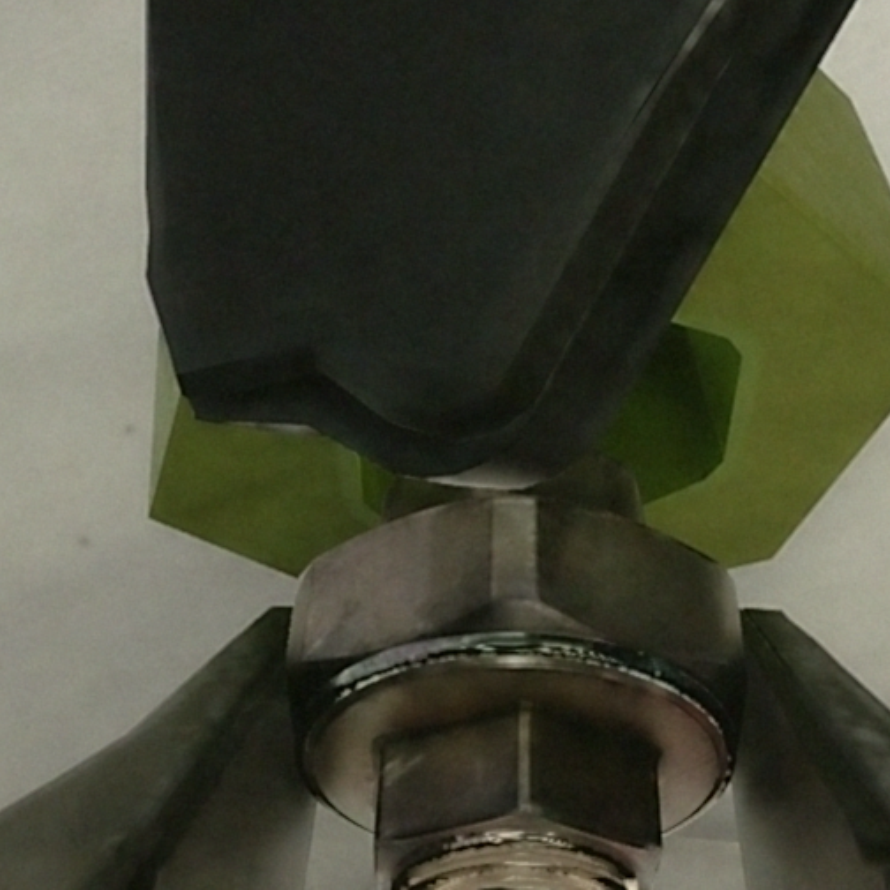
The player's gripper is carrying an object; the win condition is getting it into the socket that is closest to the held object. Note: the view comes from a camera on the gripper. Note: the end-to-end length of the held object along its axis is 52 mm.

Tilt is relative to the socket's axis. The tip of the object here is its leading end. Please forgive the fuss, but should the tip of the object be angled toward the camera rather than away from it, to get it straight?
Yes
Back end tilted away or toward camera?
toward
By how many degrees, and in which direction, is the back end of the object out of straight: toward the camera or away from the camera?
4.7°, toward the camera
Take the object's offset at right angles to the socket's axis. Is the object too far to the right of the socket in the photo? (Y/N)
N
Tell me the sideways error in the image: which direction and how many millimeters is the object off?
Left, 4.3 mm
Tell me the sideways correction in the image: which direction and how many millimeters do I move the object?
Right, 4.3 mm
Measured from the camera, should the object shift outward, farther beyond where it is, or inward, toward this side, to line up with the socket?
Outward
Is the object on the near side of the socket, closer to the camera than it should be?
Yes
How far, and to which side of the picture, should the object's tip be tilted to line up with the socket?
7.5° to the left
